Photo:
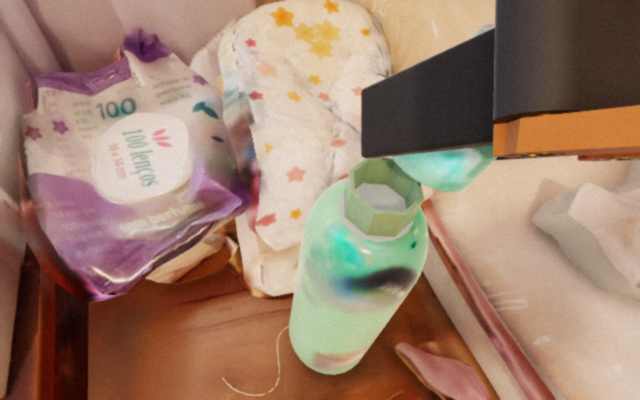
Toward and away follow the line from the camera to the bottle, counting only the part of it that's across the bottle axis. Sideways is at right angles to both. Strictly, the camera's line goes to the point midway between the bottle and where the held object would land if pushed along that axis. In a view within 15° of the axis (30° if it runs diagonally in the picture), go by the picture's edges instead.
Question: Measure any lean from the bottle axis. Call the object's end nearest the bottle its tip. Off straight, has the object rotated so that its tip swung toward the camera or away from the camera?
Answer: Toward the camera

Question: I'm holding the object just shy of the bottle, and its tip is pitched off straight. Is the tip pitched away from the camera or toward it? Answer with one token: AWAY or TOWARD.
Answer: TOWARD

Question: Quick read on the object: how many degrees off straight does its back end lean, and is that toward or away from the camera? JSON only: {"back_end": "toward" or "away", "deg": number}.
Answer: {"back_end": "away", "deg": 9}

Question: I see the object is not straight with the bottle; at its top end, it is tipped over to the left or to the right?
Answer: It is tipped to the right.

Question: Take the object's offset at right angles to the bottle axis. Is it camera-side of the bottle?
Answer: No.

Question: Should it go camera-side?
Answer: Yes.

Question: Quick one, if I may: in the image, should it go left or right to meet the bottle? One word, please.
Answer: left

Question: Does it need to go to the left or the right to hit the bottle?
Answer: left
